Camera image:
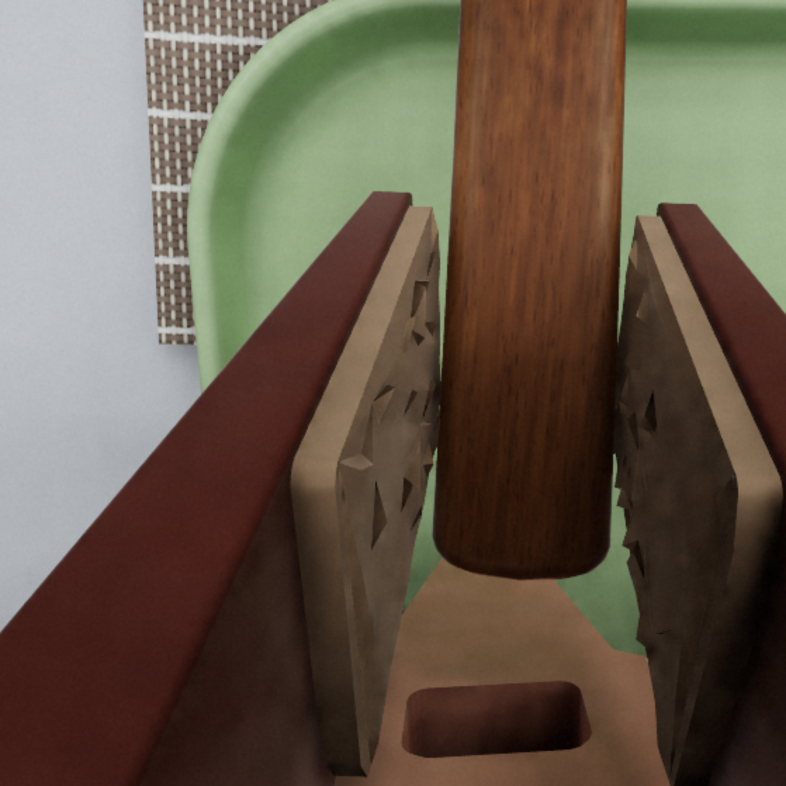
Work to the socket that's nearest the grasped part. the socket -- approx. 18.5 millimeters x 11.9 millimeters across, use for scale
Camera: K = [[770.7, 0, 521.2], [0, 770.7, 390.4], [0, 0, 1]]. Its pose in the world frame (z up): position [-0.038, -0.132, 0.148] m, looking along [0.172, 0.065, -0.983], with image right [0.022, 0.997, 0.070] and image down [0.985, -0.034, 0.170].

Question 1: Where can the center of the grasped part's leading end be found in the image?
(521,570)

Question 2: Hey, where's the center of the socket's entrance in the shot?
(495,716)

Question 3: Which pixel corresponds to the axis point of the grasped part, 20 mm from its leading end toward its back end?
(528,365)

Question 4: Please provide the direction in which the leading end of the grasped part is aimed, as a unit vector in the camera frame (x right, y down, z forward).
[-0.04, 1.00, 0.08]

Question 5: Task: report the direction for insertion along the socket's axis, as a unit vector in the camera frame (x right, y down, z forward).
[0.02, 0.98, 0.17]

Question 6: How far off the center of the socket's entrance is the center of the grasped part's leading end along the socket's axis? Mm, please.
15.6 mm

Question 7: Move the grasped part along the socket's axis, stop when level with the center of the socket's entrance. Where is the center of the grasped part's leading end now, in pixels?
(524,717)

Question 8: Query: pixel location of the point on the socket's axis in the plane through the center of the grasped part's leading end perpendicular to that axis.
(491,570)

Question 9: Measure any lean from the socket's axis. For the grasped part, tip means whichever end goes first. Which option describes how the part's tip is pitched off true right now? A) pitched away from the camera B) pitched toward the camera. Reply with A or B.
B

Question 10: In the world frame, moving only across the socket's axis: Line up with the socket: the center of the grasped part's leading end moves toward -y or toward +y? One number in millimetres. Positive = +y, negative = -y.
-2.9

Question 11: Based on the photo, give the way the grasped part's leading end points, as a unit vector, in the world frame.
[0.99, -0.07, 0.09]

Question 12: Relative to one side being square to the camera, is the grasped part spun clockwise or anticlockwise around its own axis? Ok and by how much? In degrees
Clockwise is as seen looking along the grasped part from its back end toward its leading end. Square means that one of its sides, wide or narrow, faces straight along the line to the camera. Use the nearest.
1° anticlockwise

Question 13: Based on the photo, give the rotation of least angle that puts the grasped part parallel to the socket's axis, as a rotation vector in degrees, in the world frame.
[0, 5, 4]

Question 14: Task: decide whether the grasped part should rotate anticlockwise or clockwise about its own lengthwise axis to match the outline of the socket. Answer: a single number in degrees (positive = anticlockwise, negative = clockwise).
4

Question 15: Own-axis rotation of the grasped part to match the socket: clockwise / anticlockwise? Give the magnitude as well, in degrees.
4° anticlockwise

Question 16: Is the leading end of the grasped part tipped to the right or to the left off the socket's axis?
Left

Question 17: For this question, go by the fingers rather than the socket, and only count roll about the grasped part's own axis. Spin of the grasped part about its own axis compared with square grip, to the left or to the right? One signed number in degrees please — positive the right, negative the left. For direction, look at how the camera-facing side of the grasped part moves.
0

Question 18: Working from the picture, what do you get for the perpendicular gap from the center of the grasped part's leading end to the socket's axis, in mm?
2.9
